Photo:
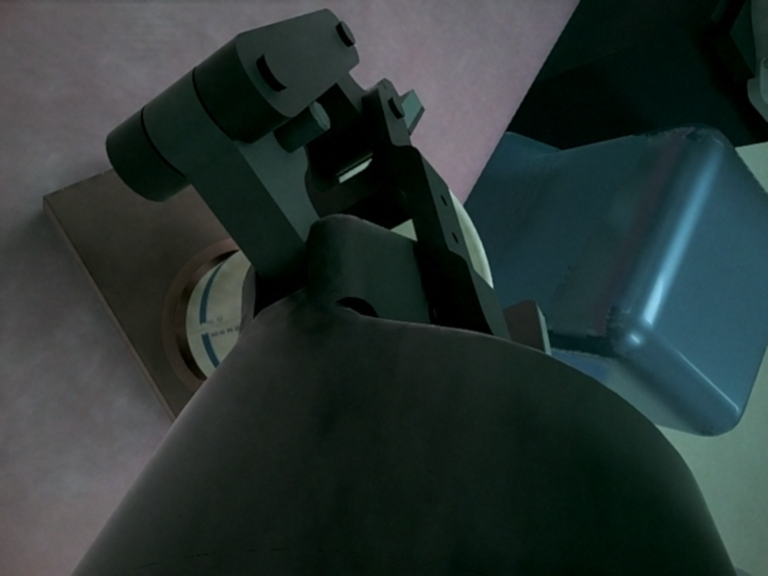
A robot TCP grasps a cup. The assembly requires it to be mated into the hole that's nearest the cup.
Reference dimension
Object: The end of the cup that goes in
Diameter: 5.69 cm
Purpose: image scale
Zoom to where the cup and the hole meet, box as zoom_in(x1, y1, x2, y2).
zoom_in(70, 190, 360, 480)
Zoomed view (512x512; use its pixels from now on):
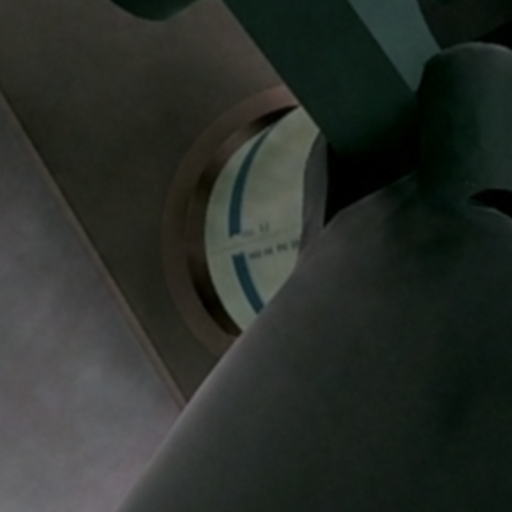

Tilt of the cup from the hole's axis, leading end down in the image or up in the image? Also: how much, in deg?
down, 17°

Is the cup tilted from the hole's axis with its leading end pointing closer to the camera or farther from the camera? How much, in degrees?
closer, 12°

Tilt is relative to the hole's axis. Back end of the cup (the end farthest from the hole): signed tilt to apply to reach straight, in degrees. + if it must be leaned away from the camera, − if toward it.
-12°

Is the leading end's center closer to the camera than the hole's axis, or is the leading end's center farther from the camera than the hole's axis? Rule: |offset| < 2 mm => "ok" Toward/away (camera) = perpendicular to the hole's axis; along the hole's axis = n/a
closer

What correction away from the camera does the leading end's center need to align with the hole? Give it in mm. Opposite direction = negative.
3.7

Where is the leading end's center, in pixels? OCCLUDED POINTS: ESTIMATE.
[319, 241]

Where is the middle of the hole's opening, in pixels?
[322, 234]

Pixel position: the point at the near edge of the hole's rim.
[190, 197]

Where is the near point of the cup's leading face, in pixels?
[207, 203]

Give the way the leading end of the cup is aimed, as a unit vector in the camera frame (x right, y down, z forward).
[-0.71, 0.19, 0.68]

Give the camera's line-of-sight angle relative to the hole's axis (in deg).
18°

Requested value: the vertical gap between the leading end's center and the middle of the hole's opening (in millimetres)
11.0 mm

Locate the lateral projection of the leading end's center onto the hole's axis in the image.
[337, 238]

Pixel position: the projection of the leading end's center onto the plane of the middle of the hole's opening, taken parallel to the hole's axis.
[304, 237]

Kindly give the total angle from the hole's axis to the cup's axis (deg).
20°
